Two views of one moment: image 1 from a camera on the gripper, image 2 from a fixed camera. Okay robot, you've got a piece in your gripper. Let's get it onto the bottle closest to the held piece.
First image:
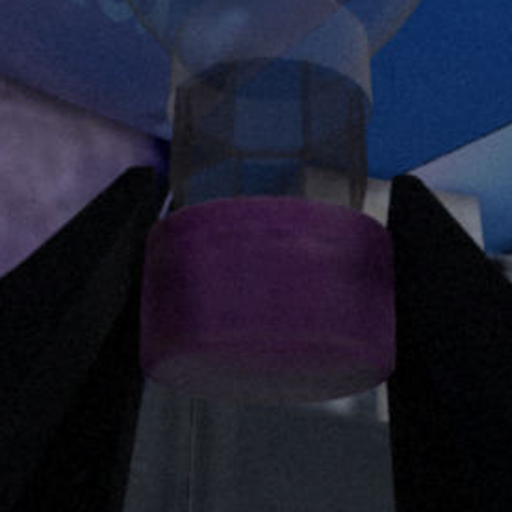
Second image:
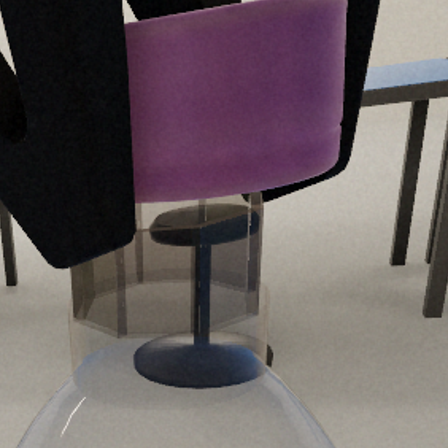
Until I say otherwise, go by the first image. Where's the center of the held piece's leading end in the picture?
(269, 248)

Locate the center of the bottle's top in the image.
(268, 198)

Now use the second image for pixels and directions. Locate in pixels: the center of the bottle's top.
(164, 207)

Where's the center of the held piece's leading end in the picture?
(194, 174)

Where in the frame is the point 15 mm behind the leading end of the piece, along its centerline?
(195, 31)

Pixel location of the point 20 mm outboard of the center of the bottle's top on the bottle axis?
(162, 30)

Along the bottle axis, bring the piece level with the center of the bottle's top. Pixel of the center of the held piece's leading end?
(193, 212)

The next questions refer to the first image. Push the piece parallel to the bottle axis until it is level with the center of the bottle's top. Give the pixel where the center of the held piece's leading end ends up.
(269, 216)

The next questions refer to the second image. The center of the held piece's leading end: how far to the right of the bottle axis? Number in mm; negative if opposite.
3.5

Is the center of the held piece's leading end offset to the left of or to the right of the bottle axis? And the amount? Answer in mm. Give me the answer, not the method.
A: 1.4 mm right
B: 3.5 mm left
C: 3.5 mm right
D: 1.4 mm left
C

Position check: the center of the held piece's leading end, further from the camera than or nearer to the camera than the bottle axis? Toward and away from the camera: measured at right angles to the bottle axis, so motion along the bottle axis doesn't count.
Nearer

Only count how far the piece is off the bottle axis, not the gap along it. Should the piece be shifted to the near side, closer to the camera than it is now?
No
